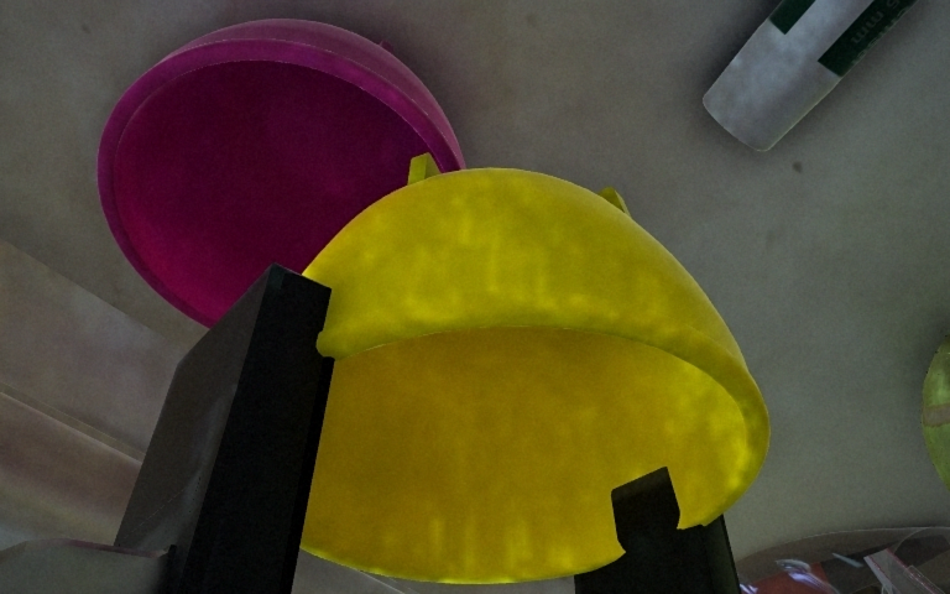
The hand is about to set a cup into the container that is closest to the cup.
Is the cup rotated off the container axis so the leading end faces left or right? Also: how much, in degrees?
4 degrees left
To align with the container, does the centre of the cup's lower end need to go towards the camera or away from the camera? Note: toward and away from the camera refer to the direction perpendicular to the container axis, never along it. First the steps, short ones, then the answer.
Leading end at [485, 269], container at [289, 227]
Gap along the axis ≈ 11.9 mm
Pushed straight in, it lands at [484, 223]
Its miss has a component of 42.3 px towards the camera
Scale that way ≈ 5.14 px/mm
Offset = 42.3 / 5.14 = 8.2 mm
Answer: away
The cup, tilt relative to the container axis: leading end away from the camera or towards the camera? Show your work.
If it were straight, the cup would be seen about 38° from end-on
It's seen about 45° from end-on
Its rear end leans 45 - 38 = 7° away from the camera, so its leading end points towards the camera
Answer: towards
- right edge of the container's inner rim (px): [454, 260]
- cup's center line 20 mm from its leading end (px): [491, 381]
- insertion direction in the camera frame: [0.01, -0.65, 0.76]
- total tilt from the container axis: 7 degrees
